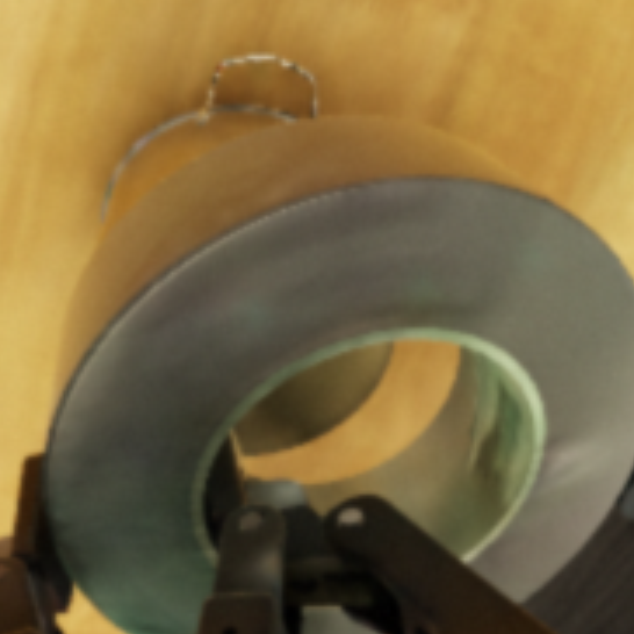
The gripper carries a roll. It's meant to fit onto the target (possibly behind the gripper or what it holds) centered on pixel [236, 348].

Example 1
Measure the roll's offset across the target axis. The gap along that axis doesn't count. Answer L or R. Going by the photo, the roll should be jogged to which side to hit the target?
L
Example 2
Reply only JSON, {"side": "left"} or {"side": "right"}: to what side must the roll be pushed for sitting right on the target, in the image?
{"side": "left"}
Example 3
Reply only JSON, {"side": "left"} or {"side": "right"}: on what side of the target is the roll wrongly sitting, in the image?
{"side": "right"}
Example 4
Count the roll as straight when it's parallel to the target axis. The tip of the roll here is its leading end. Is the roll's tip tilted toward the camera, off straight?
No.
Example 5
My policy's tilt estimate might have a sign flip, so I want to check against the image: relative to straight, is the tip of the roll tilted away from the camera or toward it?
The tip is tilted away from the camera.
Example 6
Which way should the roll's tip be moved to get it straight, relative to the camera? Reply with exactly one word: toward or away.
toward
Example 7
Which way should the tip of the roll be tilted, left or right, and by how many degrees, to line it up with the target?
Right, 8.0 degrees
